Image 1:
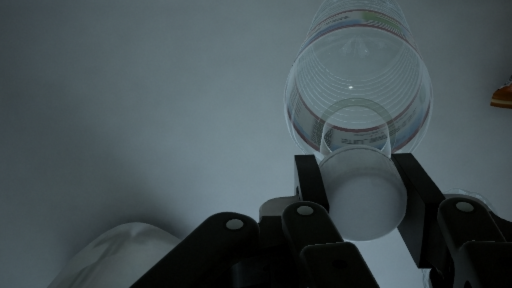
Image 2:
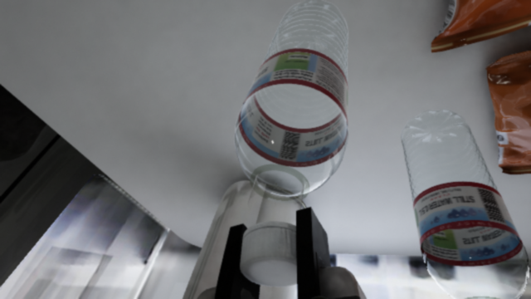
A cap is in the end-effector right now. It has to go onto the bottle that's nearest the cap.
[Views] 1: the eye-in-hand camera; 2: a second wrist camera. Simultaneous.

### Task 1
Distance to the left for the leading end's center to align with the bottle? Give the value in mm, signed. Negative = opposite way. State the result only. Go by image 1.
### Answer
0.2

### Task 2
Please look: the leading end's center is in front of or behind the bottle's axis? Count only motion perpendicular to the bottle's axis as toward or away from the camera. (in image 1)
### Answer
Behind

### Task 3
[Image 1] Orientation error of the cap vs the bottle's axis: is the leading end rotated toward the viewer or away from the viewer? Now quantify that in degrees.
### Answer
0°
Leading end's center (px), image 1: (354, 183)
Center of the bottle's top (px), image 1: (355, 136)
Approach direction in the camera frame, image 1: [0.19, -0.43, 0.88]
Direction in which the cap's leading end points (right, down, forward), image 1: [0.01, -0.42, 0.91]
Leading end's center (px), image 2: (275, 239)
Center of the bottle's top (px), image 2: (278, 186)
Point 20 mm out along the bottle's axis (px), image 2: (270, 222)
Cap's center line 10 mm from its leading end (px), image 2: (274, 261)
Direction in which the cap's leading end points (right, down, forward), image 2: [0.06, -0.66, 0.75]
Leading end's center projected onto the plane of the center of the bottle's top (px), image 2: (284, 193)
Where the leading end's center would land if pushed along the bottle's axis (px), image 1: (355, 150)
